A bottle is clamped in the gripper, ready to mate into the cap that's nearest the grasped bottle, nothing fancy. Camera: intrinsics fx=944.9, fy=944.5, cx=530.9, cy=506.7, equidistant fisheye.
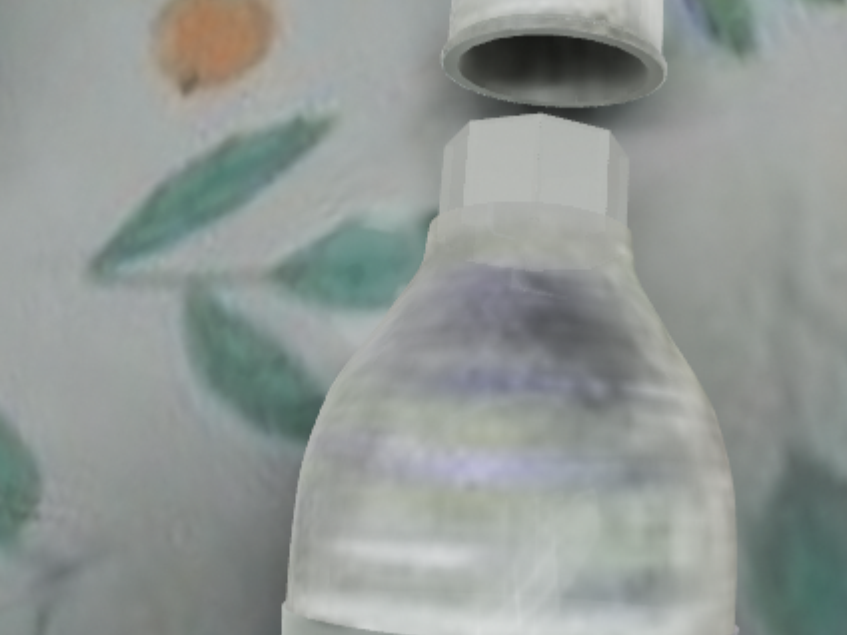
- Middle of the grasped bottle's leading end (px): (537, 150)
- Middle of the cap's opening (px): (553, 71)
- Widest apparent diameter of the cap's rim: 190 px
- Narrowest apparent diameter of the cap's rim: 67 px
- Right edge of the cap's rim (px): (649, 79)
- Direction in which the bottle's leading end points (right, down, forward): [0.05, -1.00, 0.01]
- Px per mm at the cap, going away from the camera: 2.5
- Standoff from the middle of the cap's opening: 11.8 mm
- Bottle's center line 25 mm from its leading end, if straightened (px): (525, 326)

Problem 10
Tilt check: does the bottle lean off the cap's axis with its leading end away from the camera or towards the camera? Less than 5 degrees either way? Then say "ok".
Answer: Away
